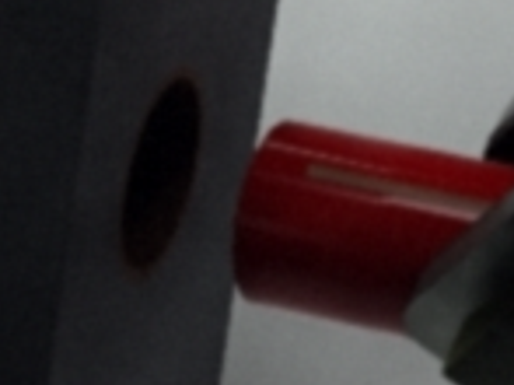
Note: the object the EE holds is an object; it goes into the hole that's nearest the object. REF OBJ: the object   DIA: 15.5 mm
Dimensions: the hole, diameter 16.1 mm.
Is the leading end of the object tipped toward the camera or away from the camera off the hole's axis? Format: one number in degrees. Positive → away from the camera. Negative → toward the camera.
+3.2
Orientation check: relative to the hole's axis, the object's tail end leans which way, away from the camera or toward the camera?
Toward
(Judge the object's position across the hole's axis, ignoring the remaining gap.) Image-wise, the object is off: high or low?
Low
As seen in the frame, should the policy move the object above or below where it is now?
Above
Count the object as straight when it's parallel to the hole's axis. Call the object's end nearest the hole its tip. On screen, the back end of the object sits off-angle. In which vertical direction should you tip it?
Down
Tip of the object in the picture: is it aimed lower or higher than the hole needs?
lower
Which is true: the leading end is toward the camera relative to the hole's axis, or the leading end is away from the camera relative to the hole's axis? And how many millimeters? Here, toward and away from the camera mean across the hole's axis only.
Away, 8.2 mm
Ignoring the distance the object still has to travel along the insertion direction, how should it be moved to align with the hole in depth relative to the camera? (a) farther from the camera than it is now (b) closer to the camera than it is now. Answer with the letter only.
b
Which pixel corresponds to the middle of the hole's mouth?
(161, 174)
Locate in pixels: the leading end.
(267, 211)
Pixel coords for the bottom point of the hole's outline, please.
(137, 272)
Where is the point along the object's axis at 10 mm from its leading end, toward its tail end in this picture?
(381, 235)
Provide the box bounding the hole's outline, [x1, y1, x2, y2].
[122, 77, 199, 271]
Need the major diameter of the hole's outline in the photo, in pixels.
200 px
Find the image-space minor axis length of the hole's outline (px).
63 px
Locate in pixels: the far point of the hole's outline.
(191, 182)
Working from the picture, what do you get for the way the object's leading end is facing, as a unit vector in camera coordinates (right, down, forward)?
[-0.90, -0.18, 0.39]
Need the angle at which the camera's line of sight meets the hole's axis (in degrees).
71.7°
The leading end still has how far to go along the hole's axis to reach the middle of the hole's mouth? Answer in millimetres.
7.0 mm
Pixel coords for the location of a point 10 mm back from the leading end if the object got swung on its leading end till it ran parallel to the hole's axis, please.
(382, 240)
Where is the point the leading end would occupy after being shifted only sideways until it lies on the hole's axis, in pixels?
(241, 194)
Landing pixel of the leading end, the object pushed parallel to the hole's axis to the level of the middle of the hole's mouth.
(189, 191)
